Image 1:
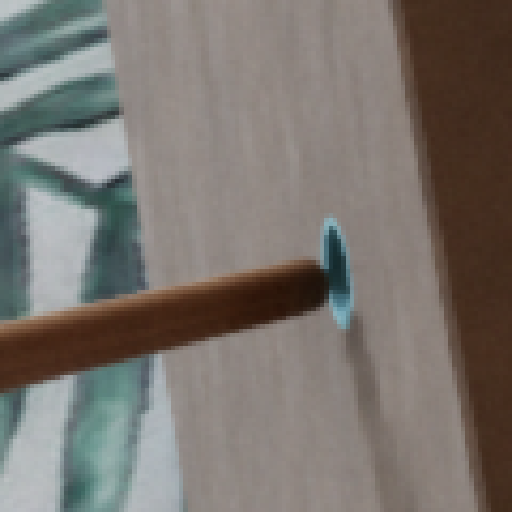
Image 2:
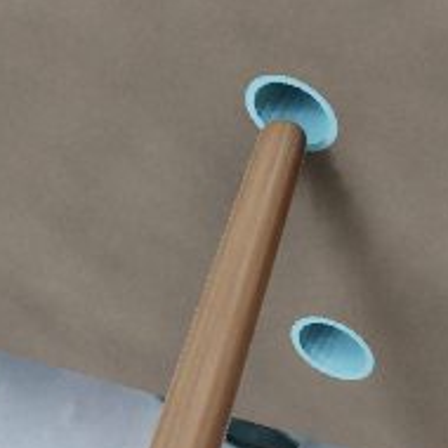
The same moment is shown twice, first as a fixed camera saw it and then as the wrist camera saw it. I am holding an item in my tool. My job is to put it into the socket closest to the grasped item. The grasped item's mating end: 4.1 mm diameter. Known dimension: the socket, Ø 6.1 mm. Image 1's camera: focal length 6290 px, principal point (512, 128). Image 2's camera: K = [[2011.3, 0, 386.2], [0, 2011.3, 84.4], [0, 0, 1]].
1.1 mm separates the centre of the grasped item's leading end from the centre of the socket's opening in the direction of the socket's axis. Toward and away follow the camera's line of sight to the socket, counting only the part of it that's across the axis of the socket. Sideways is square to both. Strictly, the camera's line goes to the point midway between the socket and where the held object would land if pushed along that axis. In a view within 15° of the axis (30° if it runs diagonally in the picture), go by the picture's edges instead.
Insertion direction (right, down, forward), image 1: [0.96, -0.12, 0.26]
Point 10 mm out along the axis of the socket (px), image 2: (232, 206)

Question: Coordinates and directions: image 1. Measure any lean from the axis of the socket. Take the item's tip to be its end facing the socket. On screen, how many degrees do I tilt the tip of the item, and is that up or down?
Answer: 5°, down

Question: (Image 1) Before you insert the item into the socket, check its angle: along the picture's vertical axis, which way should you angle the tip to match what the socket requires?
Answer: Down

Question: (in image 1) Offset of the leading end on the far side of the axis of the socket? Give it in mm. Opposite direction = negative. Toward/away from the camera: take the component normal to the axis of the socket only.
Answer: 0

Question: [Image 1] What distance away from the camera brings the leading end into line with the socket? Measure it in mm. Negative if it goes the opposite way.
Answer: 0
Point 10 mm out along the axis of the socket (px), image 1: (190, 292)
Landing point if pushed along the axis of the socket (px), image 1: (338, 279)
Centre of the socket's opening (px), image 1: (337, 272)
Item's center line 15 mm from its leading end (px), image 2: (234, 293)
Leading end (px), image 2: (287, 128)
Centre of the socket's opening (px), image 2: (291, 113)
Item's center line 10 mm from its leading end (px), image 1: (186, 313)
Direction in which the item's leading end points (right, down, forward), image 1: [0.88, -0.20, 0.43]
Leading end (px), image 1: (322, 281)

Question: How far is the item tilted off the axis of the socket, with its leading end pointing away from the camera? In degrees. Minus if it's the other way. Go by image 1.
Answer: 11

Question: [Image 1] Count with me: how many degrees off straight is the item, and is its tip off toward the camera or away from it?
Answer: 11 degrees, away from the camera.
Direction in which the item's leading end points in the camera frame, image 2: [0.21, -0.75, 0.62]
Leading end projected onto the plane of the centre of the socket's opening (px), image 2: (293, 118)
